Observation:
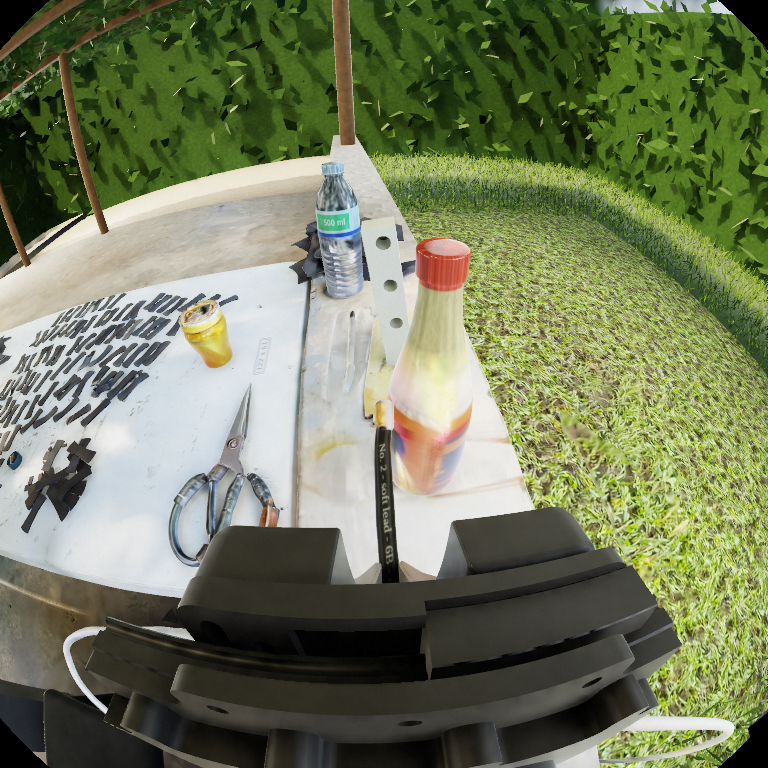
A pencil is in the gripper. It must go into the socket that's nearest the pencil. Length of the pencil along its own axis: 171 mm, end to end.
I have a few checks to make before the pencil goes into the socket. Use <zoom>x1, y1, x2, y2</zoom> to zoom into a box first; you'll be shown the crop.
<zoom>230, 160, 510, 440</zoom>
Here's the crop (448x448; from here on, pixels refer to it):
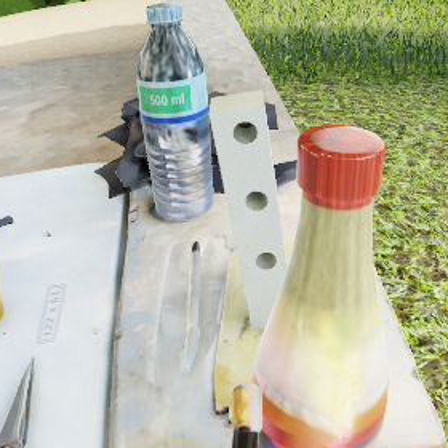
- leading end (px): [247, 392]
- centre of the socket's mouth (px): [256, 201]
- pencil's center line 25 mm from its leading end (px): [249, 440]
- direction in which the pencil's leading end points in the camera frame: [-0.03, -0.67, 0.74]
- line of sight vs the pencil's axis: 45°
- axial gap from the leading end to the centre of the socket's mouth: 153 mm
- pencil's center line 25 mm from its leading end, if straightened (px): [248, 442]
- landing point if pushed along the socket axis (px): [243, 201]
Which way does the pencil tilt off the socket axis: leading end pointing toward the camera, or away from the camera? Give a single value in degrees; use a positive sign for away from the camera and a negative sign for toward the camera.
3
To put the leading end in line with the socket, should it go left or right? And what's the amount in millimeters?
right, 8 mm
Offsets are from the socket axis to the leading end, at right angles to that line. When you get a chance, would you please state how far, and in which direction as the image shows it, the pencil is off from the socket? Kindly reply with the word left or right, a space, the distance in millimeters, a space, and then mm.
left 8 mm
